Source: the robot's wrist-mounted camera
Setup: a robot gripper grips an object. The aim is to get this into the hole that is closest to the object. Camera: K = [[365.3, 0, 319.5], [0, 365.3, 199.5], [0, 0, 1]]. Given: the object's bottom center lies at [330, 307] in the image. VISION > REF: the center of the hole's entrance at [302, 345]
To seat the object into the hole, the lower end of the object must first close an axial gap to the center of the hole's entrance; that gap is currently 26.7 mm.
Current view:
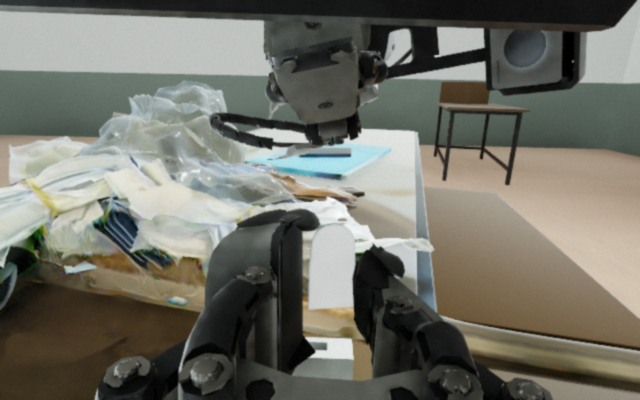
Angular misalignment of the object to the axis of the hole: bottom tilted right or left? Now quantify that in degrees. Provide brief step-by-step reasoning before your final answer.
Bottom at [330, 307]
30 mm back along its center line: [333, 240]
If it were straight, that would be at [333, 241]
The difference has a component of 0.4 px right
At about 2.51 px/mm, that's 0.4 / 2.51 = 0.2 mm
Its rear end leans asin(0.2 / 30) = 0° that way
So: 0°
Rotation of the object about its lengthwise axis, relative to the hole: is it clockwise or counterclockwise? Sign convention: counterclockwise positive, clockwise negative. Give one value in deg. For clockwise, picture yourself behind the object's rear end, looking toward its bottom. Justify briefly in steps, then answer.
Across its bottom, its midline runs from [307, 309] to [353, 306]
Matched to the hole, that would run from [307, 306] to [354, 308]
So it's rolled about 11° counterclockwise
So: 11
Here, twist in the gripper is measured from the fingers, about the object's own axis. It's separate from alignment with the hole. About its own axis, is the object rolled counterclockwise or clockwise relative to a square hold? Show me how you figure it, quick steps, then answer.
Across its bottom, its midline runs from [307, 309] to [353, 306]
Square in the fingers, that would run from [307, 306] to [354, 308]
So it's rolled about 11° counterclockwise
So: Counterclockwise
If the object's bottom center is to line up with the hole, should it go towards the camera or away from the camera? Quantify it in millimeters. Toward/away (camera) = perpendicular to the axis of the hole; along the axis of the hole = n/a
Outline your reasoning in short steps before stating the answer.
Bottom at [330, 307], hole at [302, 345]
Gap along the axis ≈ 26.7 mm
Pushed straight in, it lands at [329, 360]
Its miss has a component of 14.0 px towards the camera
Scale that way ≈ 1.53 px/mm
Offset = 14.0 / 1.53 = 9.2 mm
So: Away, 9.2 mm
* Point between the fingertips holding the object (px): [332, 266]
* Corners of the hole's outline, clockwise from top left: [278, 340], [327, 342], [327, 350], [276, 348]
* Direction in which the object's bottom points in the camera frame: [-0.03, 0.97, 0.25]
